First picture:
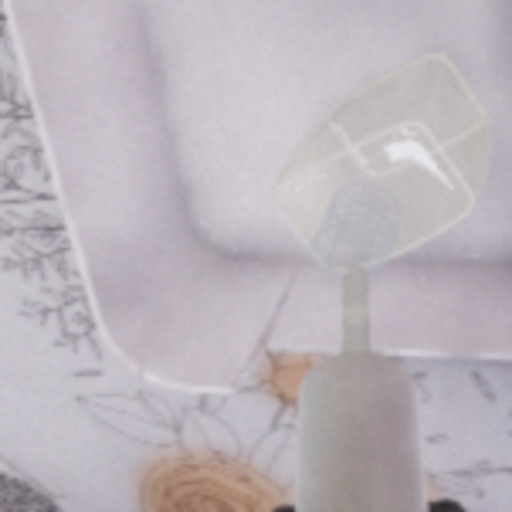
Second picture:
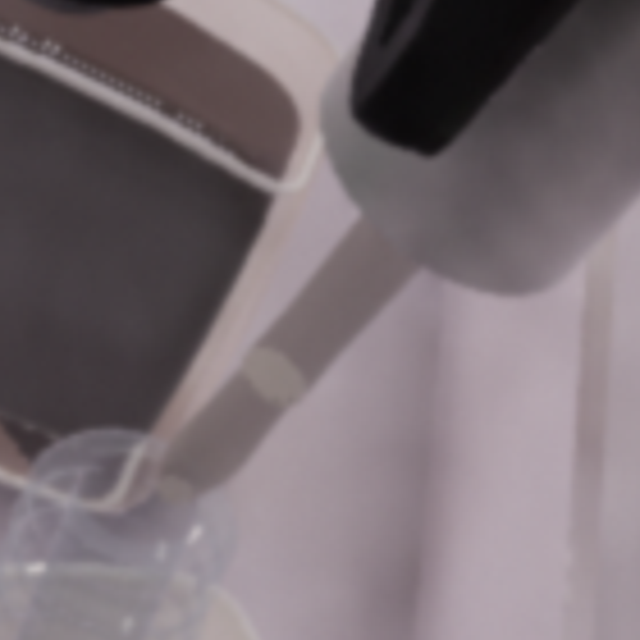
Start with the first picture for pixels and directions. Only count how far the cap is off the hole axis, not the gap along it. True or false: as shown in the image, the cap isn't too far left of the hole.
True
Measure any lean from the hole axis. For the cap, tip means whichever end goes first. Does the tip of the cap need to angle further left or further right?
Further right
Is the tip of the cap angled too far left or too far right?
Too far left
